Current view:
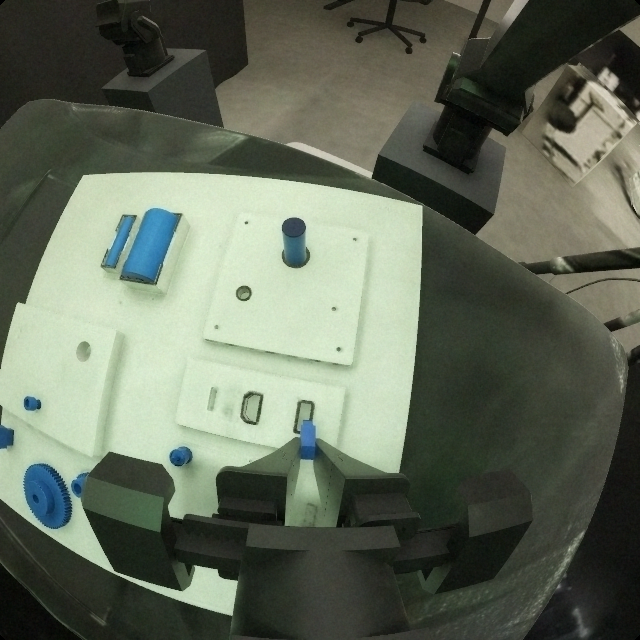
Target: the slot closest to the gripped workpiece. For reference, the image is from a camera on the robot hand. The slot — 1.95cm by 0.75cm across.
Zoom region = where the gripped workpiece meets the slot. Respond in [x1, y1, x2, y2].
[260, 390, 360, 490]
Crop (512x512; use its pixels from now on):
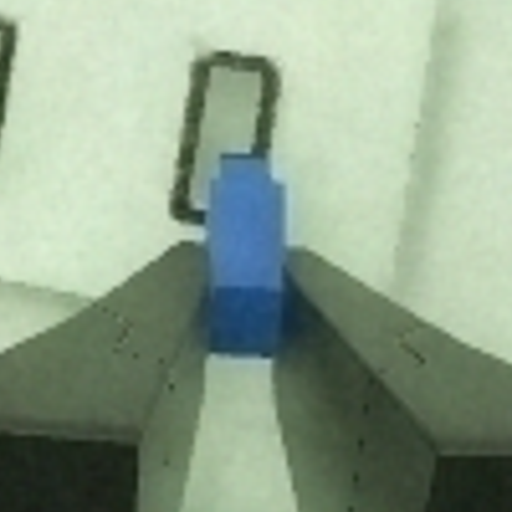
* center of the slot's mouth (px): [225, 140]
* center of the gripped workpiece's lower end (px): [238, 215]
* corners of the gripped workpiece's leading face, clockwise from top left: [219, 152], [268, 155], [257, 276], [209, 274]
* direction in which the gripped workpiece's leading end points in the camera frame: [-0.07, -0.13, 0.99]
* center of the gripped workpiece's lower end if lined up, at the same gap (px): [225, 142]
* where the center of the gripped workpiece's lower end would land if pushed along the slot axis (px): [238, 212]

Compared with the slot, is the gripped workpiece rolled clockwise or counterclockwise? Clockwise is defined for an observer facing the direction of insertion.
counterclockwise

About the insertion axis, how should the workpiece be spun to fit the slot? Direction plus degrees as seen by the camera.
CW 5°

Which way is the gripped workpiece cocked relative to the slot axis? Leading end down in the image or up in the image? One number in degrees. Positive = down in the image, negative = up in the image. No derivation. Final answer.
-23

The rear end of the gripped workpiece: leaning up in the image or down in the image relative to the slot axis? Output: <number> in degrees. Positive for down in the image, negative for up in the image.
23

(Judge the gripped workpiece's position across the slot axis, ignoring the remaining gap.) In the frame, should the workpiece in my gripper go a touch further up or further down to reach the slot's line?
up

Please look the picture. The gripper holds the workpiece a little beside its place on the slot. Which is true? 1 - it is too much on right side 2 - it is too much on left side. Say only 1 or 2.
1
